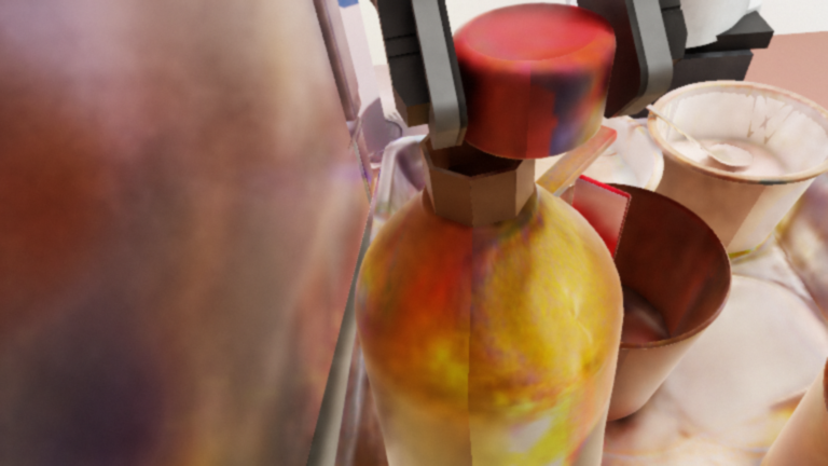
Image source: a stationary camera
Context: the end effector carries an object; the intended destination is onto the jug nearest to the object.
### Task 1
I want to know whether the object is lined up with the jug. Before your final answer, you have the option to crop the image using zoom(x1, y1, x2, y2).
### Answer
zoom(330, 0, 700, 370)
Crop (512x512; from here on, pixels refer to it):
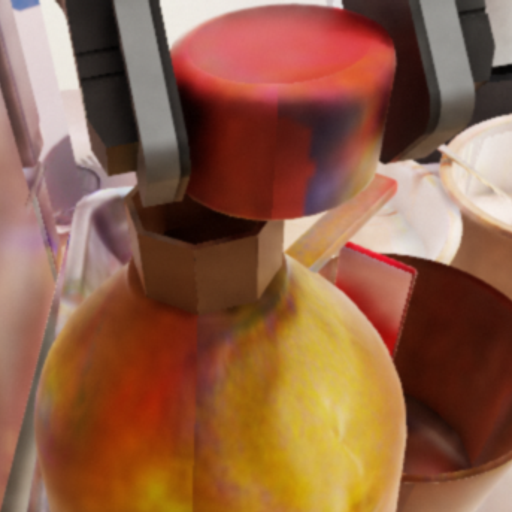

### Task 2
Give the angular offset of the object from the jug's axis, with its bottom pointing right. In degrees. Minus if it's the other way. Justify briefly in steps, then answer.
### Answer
Bottom at (271, 163)
20 mm back along its center line: (275, 54)
If it were straight, that would be at (275, 55)
The difference has a component of 0.4 px right
At about 6.51 px/mm, that's 0.4 / 6.51 = 0.1 mm
Its tail end leans asin(0.1 / 20) = 0° that way
Answer: 0

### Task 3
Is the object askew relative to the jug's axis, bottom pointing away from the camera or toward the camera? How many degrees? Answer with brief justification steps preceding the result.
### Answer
If it were straight, the object would be seen about 56° from end-on
It's seen about 57° from end-on
Its tail end leans 57 - 56 = 1° away from the camera, so its bottom points toward the camera
Answer: toward, 1°

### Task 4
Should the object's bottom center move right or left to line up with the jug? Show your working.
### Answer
Bottom at (271, 163), jug at (202, 197)
Gap along the axis ≈ 6.2 mm
Pushed straight on, it lands at (270, 191)
Its miss has a component of 68.4 px right
Scale that way ≈ 5.43 px/mm
Offset = 68.4 / 5.43 = 12.6 mm
Answer: left

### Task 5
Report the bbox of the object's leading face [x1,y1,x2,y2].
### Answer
[172, 112, 376, 225]

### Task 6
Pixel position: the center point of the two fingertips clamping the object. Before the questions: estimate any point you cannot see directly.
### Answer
(287, 130)

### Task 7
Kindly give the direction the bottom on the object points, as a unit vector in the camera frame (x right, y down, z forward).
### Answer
[0.13, 0.69, 0.71]

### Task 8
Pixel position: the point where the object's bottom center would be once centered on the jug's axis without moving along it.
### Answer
(200, 169)
